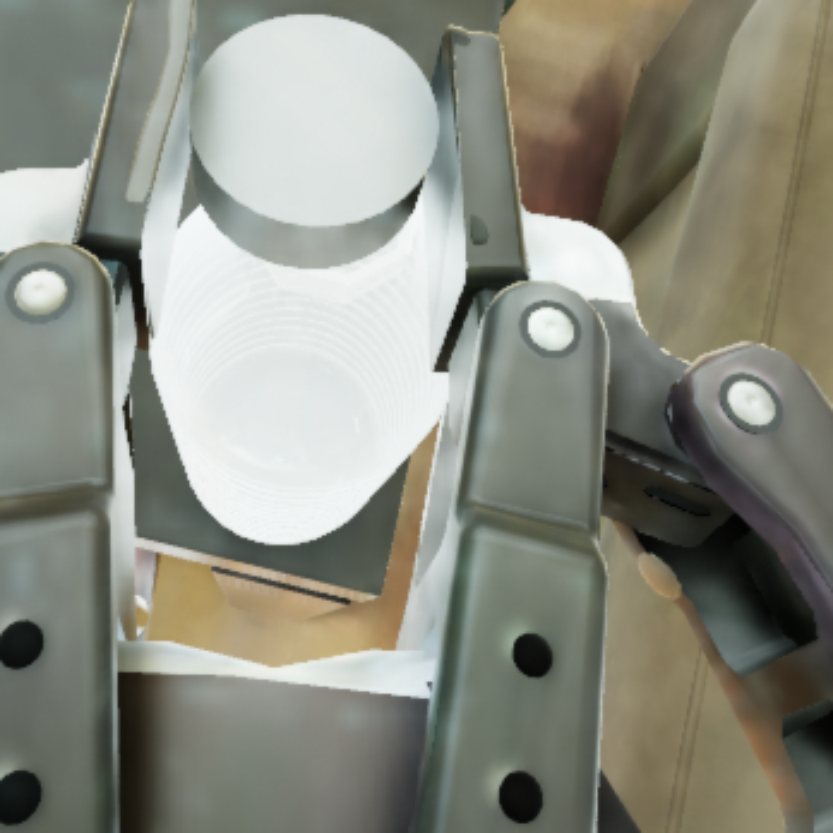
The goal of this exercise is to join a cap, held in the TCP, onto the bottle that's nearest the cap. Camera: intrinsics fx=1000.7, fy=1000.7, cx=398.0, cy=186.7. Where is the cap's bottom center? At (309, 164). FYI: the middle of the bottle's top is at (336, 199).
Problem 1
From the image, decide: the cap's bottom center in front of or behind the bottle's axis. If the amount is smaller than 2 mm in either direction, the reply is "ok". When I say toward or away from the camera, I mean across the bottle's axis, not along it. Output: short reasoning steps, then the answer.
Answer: Bottom at (309, 164), bottle at (336, 199)
Gap along the axis ≈ 9.4 mm
Pushed straight on, it lands at (305, 193)
Its miss has a component of 0.8 px away from the viewer
Scale that way ≈ 6.65 px/mm
Offset = 0.8 / 6.65 = 0.1 mm
So: ok
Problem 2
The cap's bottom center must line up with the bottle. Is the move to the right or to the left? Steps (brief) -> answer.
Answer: Bottom at (309, 164), bottle at (336, 199)
Gap along the axis ≈ 9.4 mm
Pushed straight on, it lands at (305, 193)
Its miss has a component of 32.3 px to the left
Scale that way ≈ 7.29 px/mm
Offset = 32.3 / 7.29 = 4.4 mm
So: Right
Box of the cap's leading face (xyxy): [192, 69, 421, 269]
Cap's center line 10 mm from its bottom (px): (314, 123)
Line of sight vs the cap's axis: 30°
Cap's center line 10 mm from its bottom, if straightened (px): (314, 128)
